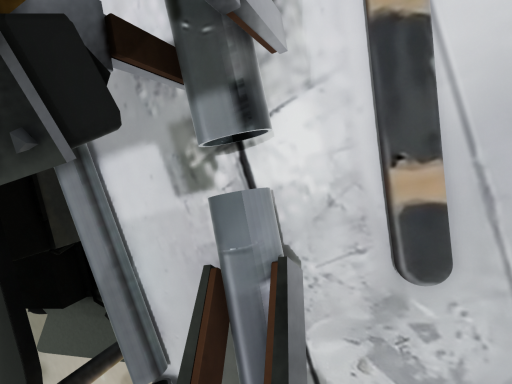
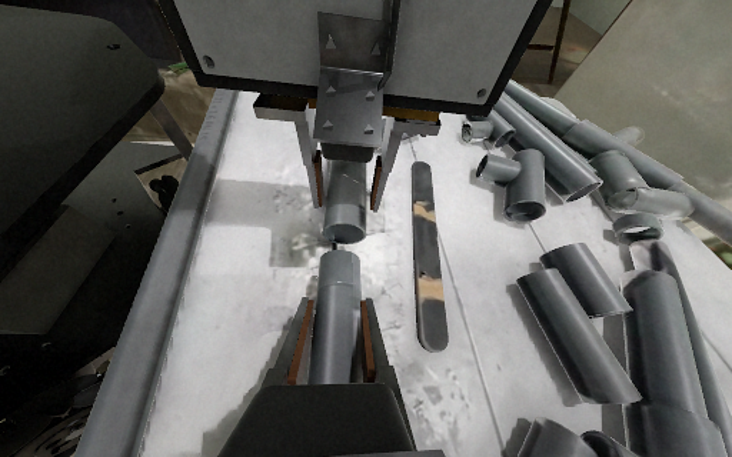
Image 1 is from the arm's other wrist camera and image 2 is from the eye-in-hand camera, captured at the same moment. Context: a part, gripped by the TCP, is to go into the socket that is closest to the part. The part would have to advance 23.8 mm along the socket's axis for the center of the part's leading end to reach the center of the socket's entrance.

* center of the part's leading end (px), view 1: (239, 193)
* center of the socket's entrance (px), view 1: (235, 137)
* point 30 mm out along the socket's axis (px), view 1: (251, 204)
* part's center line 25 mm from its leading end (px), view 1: (248, 251)
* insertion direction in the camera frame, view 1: [-0.23, -0.97, -0.08]
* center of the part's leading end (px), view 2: (340, 261)
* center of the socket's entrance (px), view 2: (344, 233)
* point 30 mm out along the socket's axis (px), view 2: (342, 272)
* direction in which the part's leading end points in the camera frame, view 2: [-0.03, -0.77, 0.64]
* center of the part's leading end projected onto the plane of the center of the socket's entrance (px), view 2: (342, 230)
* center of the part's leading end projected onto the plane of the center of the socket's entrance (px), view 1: (226, 138)

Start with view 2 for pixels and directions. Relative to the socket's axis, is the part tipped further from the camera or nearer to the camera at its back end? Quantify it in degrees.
9° nearer

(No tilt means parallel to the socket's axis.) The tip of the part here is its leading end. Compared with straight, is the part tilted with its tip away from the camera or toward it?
It's tilted with its tip away from the camera.

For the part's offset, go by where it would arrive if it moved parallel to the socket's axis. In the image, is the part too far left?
Yes

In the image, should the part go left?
No

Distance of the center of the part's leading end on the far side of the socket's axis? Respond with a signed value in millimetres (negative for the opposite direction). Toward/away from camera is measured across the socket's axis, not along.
-5.1

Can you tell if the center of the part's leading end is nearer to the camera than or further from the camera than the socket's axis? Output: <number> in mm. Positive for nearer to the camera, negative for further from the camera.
5.1

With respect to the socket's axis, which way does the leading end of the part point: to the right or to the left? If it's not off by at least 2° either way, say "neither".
neither
